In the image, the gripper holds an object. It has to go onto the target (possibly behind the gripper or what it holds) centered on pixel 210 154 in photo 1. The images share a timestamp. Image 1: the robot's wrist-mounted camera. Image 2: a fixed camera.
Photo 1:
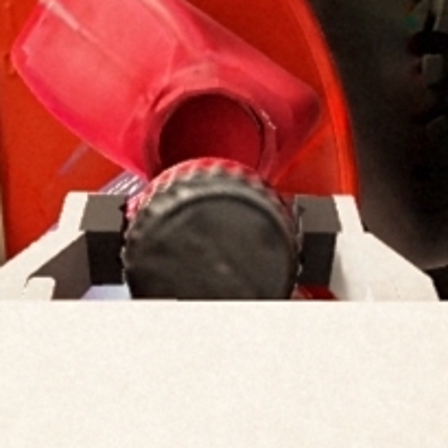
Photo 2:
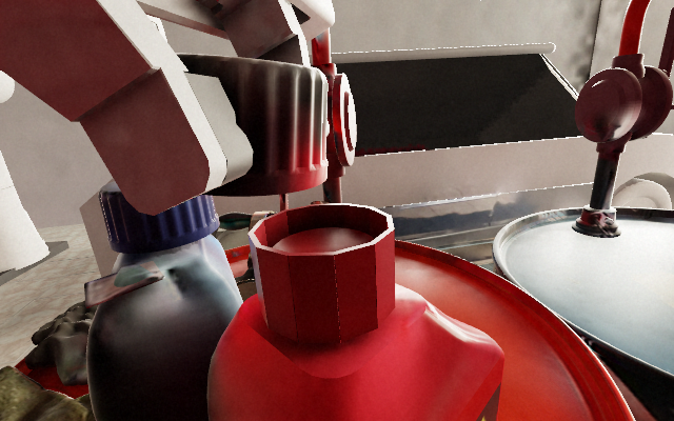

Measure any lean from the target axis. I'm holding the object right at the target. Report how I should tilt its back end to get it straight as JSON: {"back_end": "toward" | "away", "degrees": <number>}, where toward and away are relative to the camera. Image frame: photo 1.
{"back_end": "away", "degrees": 8}
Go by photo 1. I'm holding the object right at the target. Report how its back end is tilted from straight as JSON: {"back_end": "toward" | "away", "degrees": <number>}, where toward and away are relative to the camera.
{"back_end": "toward", "degrees": 8}
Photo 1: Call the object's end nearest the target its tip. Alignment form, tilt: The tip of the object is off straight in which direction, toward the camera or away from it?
The tip is off straight by 8° away from the camera.
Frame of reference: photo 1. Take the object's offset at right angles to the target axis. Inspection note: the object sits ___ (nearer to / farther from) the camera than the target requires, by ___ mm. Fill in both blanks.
Farther from, 20.3 mm
